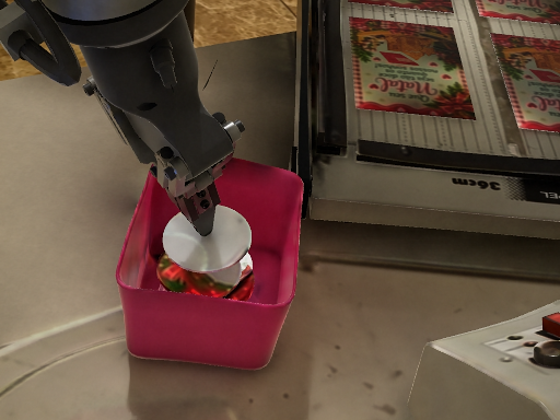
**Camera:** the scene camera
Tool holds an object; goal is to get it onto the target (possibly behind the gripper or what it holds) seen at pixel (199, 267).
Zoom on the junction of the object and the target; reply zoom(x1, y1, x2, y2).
zoom(130, 190, 320, 380)
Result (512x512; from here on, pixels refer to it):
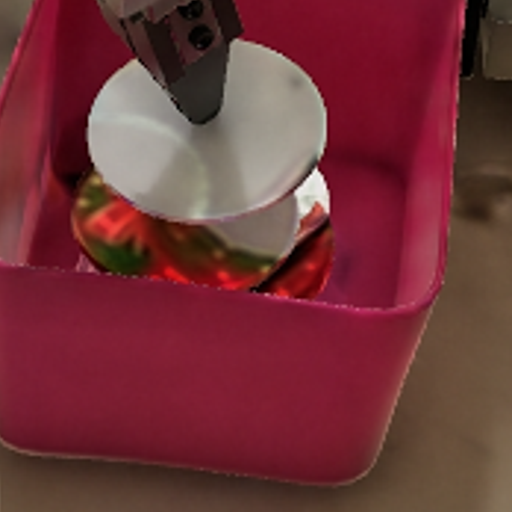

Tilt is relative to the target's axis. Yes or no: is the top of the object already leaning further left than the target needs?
yes
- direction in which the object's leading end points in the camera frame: [-0.01, 0.68, 0.73]
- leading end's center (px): (207, 131)

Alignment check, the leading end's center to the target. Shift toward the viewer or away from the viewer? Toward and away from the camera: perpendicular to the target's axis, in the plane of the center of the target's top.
away

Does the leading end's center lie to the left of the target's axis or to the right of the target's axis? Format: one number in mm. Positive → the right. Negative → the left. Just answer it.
4
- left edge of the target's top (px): (70, 200)
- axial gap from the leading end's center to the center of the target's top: 30 mm
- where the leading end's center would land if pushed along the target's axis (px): (201, 226)
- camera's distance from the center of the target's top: 54.7 cm
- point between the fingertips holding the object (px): (211, 127)

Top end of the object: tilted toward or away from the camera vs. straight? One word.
toward

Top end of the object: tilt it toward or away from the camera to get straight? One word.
away
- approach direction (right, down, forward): [-0.10, 0.75, 0.66]
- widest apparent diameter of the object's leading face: 240 px
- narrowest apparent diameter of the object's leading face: 180 px
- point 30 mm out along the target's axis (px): (191, 112)
